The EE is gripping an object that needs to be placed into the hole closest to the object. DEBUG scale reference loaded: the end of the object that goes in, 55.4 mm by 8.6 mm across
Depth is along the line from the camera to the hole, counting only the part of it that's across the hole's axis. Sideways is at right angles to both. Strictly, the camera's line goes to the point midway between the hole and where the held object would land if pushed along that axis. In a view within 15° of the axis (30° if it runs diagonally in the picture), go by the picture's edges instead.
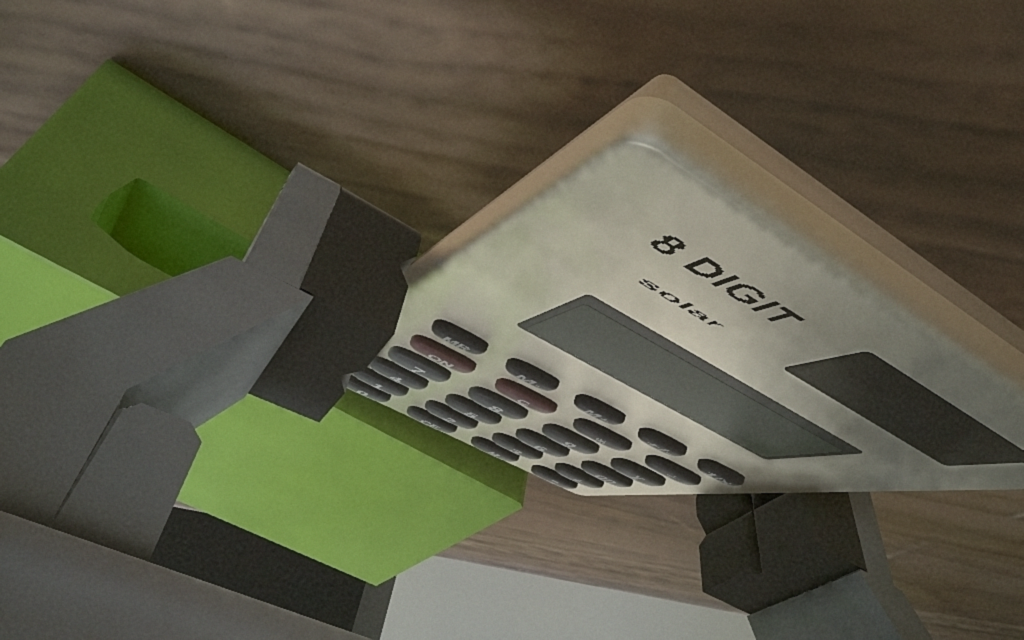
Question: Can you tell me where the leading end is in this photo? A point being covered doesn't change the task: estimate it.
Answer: (449, 417)
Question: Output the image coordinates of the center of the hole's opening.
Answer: (281, 296)
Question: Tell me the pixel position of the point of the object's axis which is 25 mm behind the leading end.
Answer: (524, 401)
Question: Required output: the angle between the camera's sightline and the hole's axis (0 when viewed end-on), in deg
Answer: 39
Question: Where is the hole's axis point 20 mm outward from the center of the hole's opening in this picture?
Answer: (333, 231)
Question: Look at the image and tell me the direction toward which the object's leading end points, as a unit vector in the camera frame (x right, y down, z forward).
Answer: [-0.48, 0.19, 0.85]
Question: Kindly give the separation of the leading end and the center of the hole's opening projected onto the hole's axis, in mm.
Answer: 9.1
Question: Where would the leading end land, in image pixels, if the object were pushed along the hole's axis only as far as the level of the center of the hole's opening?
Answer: (421, 438)
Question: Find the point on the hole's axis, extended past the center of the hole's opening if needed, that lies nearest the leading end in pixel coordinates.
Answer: (303, 268)
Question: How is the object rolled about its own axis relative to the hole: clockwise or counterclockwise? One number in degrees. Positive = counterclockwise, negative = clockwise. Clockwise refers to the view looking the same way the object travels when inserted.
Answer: 2
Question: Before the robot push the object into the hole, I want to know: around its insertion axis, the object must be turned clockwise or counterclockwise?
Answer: Clockwise
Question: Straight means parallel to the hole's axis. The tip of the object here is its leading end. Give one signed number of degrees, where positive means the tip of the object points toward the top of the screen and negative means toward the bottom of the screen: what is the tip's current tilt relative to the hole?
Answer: 6
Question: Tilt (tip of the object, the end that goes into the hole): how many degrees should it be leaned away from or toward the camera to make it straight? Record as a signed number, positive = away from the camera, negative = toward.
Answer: -20°
